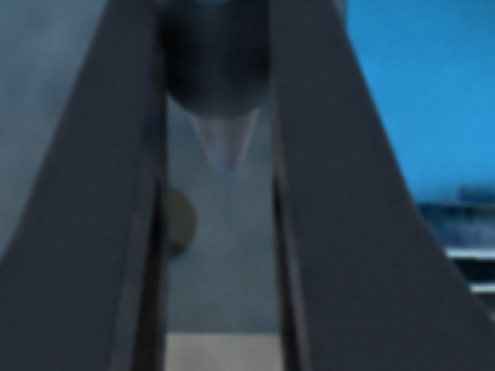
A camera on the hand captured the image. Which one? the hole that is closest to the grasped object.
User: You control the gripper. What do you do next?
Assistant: Move the grasped object 8.1 mm left and 4.6 mm farther from the camera. Then guide it straight in.
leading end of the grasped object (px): [226, 160]
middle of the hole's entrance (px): [151, 223]
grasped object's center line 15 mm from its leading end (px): [223, 90]
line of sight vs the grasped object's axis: 24.0°
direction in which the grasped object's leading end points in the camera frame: [0.01, 0.43, 0.90]
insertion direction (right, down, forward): [0.02, 0.43, 0.90]
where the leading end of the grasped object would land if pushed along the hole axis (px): [232, 255]
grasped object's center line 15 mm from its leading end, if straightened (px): [222, 89]
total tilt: 0.4°
